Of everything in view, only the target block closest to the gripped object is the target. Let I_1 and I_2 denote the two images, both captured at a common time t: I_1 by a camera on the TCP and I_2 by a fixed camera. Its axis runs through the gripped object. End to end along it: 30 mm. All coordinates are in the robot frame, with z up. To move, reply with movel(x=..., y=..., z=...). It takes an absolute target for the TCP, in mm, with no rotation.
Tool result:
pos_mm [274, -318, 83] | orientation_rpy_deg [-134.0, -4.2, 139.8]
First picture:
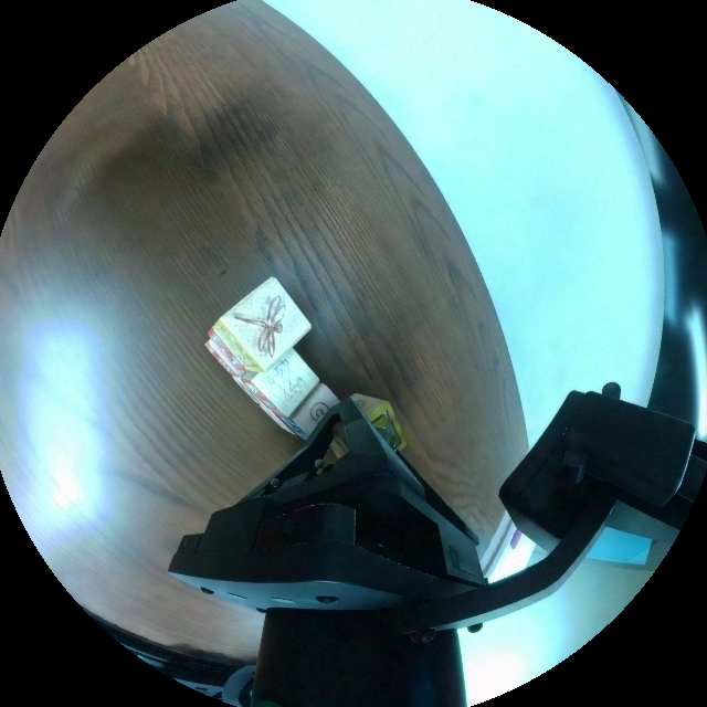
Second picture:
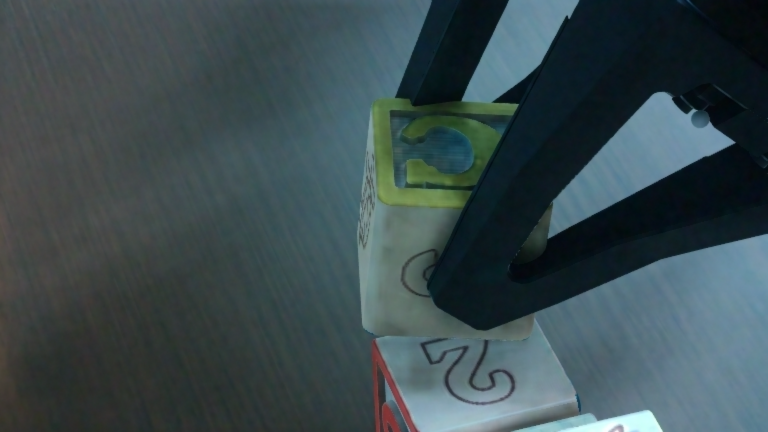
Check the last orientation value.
[-134.0, -4.2, 139.8]
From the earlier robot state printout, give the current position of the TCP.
[274, -318, 83]
